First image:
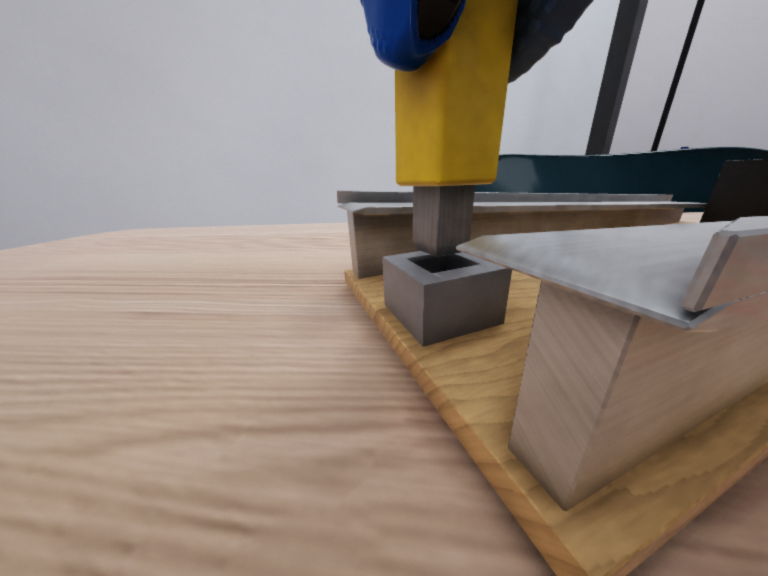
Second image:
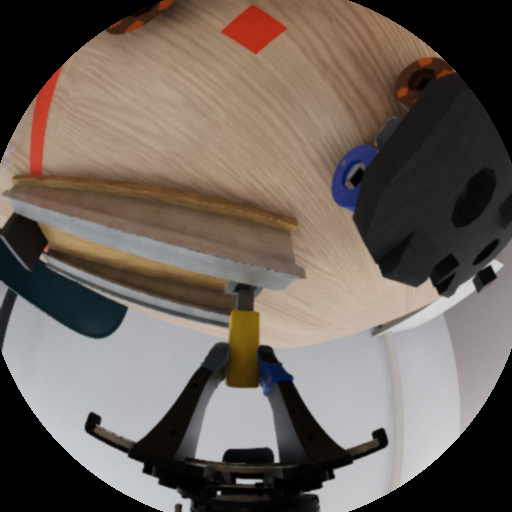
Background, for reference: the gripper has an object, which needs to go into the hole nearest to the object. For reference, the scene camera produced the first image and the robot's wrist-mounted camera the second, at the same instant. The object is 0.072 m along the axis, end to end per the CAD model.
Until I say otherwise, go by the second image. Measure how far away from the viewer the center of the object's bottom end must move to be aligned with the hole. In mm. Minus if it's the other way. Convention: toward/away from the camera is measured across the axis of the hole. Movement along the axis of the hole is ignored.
0
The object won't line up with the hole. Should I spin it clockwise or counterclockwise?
Spin it 6.6° clockwise.
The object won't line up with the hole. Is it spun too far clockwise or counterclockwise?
It's spun 6.6° too far counterclockwise.
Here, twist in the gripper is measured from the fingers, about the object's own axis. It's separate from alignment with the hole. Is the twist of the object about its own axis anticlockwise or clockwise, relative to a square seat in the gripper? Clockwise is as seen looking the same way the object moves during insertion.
Clockwise
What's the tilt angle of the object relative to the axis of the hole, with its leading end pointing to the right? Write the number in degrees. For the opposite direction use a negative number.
+1.2
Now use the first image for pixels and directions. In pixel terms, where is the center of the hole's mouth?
[441, 261]
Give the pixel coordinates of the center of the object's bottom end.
[439, 251]
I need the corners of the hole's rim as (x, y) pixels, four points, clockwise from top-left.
[407, 258], [448, 252], [478, 263], [432, 272]
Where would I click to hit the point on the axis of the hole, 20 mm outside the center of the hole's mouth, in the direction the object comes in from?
[444, 190]
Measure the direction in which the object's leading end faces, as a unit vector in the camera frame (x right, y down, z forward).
[0.03, 0.93, 0.38]
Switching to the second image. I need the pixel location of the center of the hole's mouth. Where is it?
[244, 288]
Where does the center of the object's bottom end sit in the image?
[245, 292]
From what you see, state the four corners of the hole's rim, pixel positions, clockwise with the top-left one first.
[237, 283], [256, 286], [251, 294], [233, 291]
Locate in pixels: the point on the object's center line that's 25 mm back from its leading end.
[243, 322]
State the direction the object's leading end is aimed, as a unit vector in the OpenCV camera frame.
[0.02, -0.79, 0.61]
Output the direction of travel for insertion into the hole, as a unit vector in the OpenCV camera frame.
[0.00, -0.79, 0.61]
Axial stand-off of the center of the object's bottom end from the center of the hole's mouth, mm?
3 mm
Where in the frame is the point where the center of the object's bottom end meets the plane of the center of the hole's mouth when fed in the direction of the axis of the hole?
[245, 289]
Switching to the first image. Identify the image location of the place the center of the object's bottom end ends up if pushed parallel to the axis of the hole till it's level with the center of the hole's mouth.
[439, 261]
